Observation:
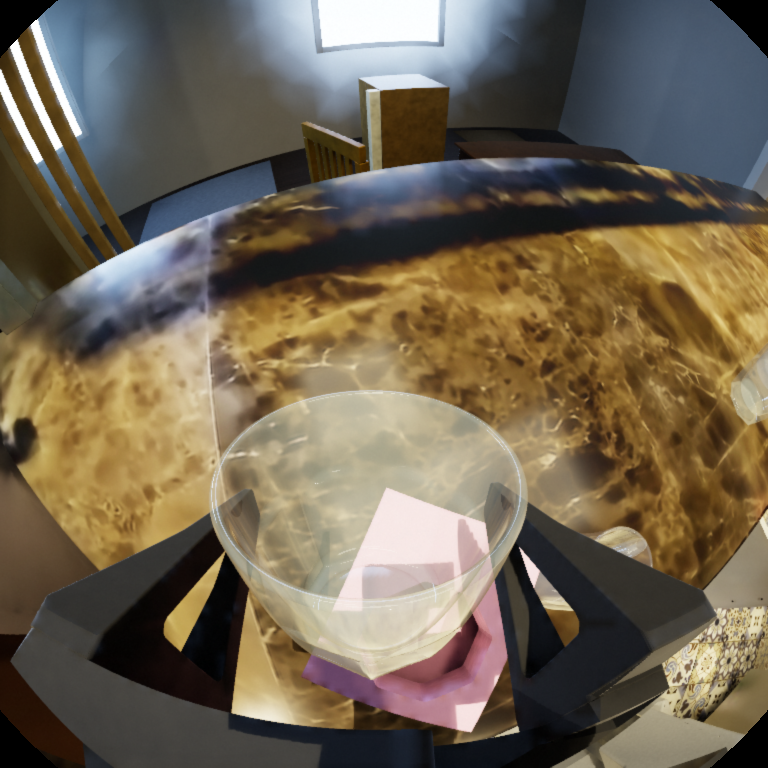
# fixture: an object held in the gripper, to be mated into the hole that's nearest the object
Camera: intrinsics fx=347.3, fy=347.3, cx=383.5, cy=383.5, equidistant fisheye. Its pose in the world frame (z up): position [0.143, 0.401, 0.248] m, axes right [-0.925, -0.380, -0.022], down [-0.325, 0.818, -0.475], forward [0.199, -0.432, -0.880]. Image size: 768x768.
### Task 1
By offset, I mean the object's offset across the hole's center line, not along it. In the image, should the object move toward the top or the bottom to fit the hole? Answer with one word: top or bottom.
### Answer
bottom
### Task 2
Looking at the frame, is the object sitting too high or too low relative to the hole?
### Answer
Too high
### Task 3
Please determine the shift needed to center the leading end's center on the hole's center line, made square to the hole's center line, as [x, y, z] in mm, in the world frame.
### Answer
[-35.1, 16.7, 0.0]
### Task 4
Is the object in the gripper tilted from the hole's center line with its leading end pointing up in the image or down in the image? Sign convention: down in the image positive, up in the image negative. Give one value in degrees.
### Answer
35
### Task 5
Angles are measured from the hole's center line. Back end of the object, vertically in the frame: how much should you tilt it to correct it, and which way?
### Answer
35°, down
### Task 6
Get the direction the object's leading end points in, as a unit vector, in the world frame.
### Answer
[-0.20, 0.55, -0.81]
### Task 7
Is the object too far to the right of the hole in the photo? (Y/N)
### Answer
N
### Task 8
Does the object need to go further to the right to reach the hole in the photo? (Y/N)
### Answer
Y
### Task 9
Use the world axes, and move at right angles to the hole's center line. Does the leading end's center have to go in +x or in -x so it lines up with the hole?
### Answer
-x
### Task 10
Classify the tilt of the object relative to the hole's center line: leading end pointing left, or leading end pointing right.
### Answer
Left
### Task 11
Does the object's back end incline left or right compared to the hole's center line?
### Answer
Right
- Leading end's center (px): [372, 610]
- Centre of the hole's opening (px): [425, 644]
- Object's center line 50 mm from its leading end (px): [370, 540]
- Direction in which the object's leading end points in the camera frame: [-0.01, 0.90, 0.44]
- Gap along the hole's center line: 50.7 mm
